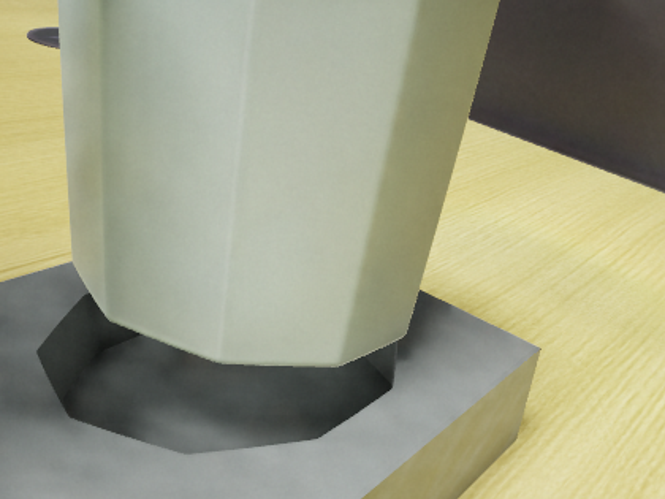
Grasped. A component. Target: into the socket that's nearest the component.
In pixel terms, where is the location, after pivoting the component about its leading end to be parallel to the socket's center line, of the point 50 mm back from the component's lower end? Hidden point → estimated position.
(254, 78)

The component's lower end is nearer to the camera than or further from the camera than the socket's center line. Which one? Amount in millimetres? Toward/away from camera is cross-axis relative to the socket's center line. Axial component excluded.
Further, 8 mm

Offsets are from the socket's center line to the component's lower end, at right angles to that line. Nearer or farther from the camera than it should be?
farther

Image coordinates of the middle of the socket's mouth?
(235, 340)

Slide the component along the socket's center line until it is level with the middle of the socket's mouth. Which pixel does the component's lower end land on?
(260, 324)

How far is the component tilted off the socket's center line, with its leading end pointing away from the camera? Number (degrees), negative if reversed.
-1

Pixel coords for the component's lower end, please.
(259, 281)

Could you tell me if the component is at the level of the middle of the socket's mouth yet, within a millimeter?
No

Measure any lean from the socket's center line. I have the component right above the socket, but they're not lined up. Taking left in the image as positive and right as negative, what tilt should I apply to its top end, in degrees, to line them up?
7°

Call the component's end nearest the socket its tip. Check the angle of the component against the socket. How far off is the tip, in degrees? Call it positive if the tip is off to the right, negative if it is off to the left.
-7°

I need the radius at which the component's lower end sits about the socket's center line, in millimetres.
10 mm
